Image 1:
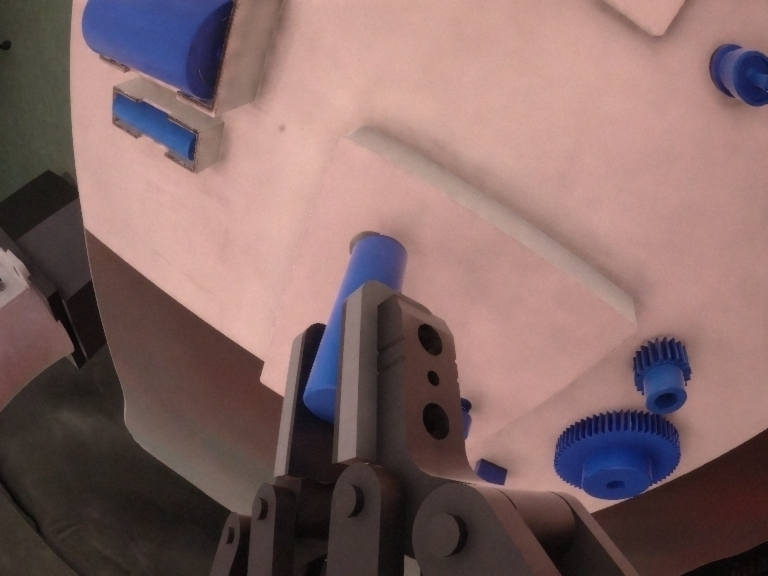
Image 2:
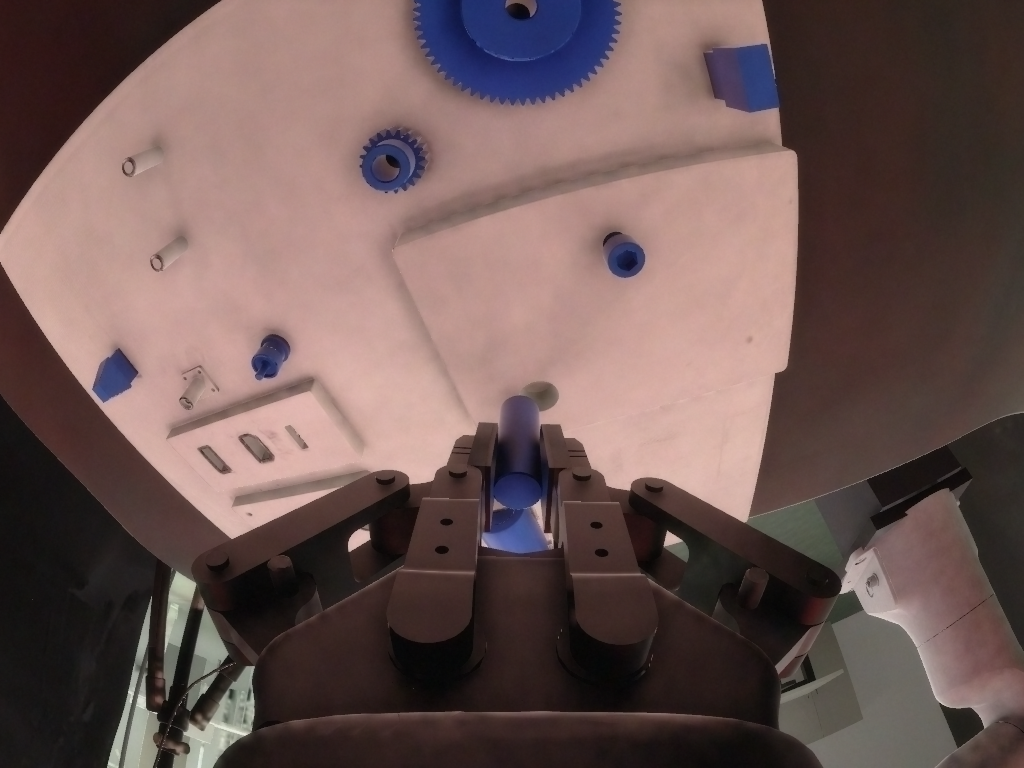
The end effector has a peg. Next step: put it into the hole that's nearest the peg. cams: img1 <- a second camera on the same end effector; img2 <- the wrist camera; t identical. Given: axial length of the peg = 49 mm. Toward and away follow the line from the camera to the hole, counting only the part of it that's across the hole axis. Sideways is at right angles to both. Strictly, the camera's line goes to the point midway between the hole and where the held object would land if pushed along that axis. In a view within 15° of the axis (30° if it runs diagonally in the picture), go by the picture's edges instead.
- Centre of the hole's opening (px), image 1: (374, 255)
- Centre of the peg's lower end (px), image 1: (380, 256)
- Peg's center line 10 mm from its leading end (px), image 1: (374, 279)
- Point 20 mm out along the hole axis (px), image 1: (346, 293)
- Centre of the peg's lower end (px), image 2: (519, 411)
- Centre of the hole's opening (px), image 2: (538, 397)
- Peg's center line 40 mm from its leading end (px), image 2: (518, 473)
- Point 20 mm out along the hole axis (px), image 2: (543, 430)
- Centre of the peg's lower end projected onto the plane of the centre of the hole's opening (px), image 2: (518, 397)
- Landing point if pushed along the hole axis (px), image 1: (391, 240)
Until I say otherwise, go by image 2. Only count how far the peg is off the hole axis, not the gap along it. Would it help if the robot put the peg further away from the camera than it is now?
Yes
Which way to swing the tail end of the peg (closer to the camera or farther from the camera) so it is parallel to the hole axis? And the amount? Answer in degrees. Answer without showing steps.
Farther, 12°
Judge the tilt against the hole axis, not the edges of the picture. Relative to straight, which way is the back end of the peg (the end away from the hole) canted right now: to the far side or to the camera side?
Camera side
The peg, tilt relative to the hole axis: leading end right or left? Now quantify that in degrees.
Right, 3°
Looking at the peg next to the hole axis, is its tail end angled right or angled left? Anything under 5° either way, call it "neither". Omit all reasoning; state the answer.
neither
